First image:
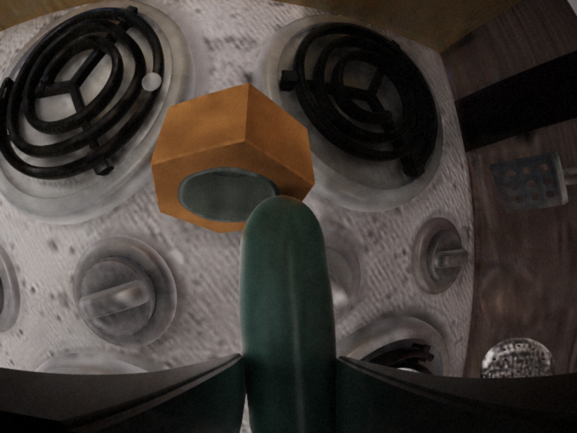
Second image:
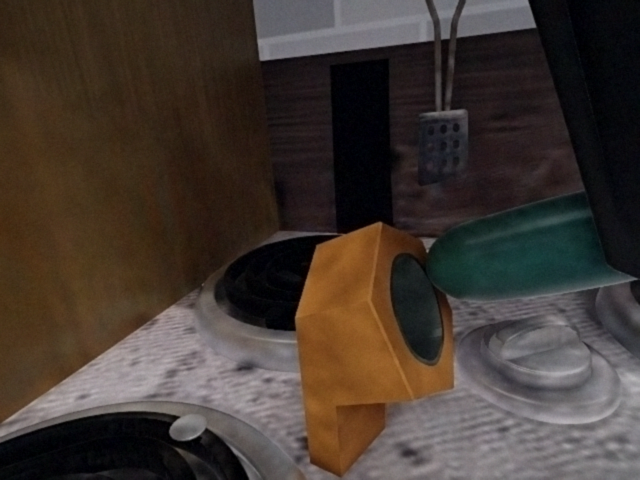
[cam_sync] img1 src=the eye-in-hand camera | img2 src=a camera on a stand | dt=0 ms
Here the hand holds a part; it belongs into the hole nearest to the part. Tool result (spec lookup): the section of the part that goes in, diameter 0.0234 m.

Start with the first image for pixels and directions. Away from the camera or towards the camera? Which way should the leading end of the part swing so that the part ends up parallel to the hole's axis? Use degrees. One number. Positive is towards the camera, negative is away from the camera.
-3

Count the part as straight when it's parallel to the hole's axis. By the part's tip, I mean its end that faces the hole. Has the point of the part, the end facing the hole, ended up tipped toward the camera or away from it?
Toward the camera
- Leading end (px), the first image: [280, 198]
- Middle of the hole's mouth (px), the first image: [228, 199]
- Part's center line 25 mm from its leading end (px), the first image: [285, 284]
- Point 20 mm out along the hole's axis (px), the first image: [225, 264]
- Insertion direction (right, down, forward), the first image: [-0.06, -0.89, 0.46]
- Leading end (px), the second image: [427, 270]
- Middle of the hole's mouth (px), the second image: [419, 306]
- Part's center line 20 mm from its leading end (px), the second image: [497, 255]
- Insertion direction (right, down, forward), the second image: [-0.77, 0.29, 0.56]
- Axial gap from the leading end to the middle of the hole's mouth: 0.7 mm
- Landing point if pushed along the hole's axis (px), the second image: [425, 271]
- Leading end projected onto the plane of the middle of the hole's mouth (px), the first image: [280, 196]
